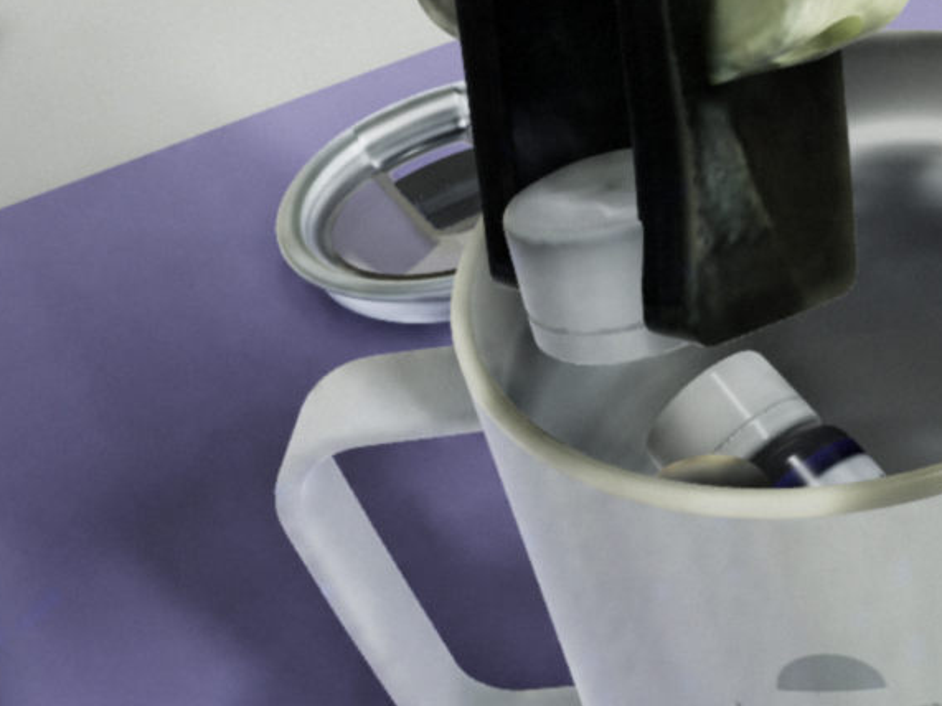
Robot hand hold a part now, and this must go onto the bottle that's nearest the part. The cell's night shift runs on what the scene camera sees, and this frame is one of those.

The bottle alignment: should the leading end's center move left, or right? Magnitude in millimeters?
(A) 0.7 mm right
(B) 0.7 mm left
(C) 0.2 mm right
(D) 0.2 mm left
A
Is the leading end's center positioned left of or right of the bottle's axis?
left
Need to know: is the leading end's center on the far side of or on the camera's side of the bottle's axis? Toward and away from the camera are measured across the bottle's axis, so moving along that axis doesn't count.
far side
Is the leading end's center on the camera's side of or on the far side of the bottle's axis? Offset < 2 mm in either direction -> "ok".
ok
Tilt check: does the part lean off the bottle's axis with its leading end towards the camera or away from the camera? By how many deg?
12° towards
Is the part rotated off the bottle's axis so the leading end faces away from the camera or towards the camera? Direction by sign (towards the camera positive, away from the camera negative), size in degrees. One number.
12
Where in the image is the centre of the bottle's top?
(700, 507)
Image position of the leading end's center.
(641, 310)
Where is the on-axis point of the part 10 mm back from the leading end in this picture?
(616, 219)
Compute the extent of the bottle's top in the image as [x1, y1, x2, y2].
[627, 454, 774, 565]
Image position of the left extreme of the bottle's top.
(627, 528)
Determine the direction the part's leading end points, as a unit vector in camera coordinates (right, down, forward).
[0.21, 0.90, 0.38]
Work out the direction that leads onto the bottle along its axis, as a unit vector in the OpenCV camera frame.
[0.16, 0.81, 0.57]
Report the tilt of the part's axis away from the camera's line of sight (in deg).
65
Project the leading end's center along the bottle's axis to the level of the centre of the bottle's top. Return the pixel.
(692, 500)
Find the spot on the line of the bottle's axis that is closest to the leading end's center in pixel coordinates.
(650, 317)
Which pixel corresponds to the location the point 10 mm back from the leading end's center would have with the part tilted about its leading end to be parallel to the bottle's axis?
(619, 229)
